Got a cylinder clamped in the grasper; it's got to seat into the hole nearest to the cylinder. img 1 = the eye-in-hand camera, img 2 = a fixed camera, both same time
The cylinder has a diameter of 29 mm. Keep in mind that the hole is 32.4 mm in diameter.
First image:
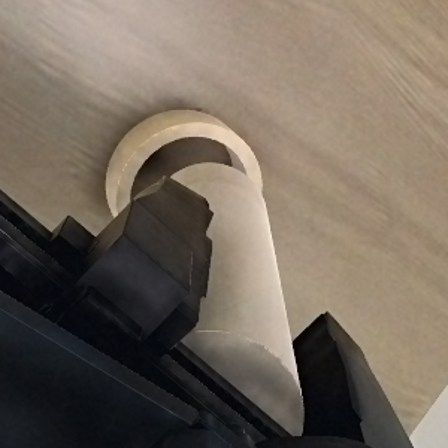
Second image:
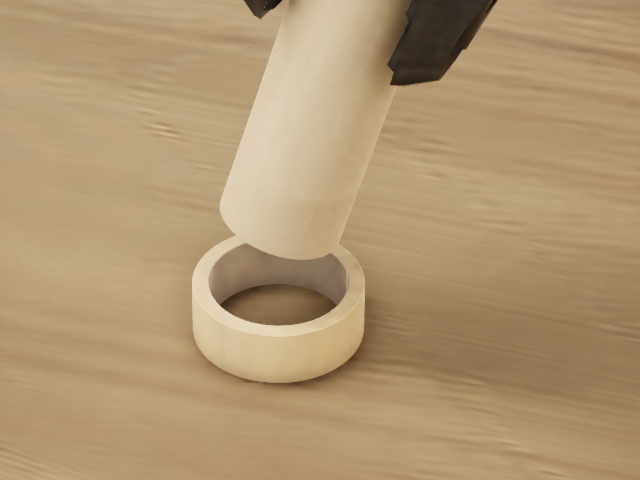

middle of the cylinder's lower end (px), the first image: (208, 218)
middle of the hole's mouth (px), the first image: (191, 195)
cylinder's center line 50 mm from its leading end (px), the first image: (208, 304)
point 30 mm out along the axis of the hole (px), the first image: (225, 237)
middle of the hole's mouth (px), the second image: (278, 280)
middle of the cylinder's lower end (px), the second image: (279, 222)
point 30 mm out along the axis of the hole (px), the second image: (278, 178)
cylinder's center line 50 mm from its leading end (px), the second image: (344, 41)
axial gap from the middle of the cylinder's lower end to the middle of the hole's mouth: 17 mm
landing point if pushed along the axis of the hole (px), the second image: (279, 280)
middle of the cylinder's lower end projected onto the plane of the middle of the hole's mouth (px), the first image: (190, 195)
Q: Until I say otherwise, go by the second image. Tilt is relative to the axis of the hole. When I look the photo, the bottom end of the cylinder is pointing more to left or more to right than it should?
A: left
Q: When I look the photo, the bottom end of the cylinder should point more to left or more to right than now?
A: right
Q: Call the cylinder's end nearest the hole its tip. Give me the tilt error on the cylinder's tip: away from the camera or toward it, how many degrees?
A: Toward the camera, 4°
